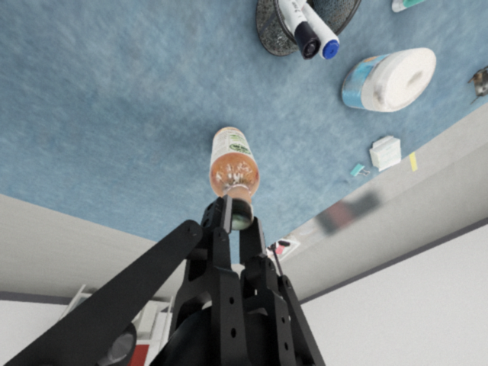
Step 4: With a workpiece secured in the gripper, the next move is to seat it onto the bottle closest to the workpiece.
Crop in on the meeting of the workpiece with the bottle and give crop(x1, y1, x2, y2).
crop(180, 160, 280, 260)
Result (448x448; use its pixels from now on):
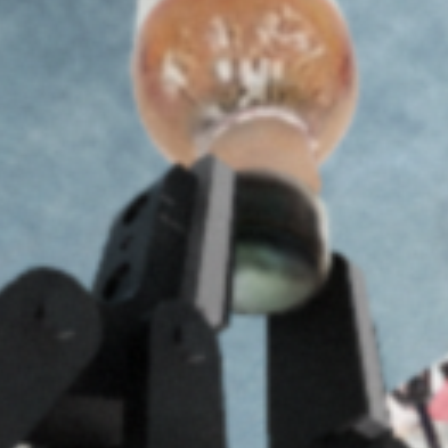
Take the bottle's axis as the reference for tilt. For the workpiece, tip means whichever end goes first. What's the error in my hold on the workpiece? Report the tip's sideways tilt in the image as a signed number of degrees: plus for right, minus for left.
9°
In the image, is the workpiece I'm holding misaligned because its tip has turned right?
Yes
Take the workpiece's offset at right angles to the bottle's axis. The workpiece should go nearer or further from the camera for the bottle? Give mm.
Further, 3 mm.
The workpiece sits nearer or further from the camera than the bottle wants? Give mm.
Nearer, 3 mm.
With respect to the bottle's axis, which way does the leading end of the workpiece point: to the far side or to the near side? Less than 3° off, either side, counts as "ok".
ok
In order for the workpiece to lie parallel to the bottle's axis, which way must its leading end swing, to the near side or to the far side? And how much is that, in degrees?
far side, 1°
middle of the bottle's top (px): (264, 191)
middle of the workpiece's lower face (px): (256, 218)
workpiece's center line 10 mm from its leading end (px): (253, 255)
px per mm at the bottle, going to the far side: 3.2
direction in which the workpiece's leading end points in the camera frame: [0.01, -0.59, 0.80]
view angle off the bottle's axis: 43°
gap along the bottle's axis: 12 mm
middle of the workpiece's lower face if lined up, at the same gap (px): (270, 227)
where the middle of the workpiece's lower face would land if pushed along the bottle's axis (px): (251, 182)
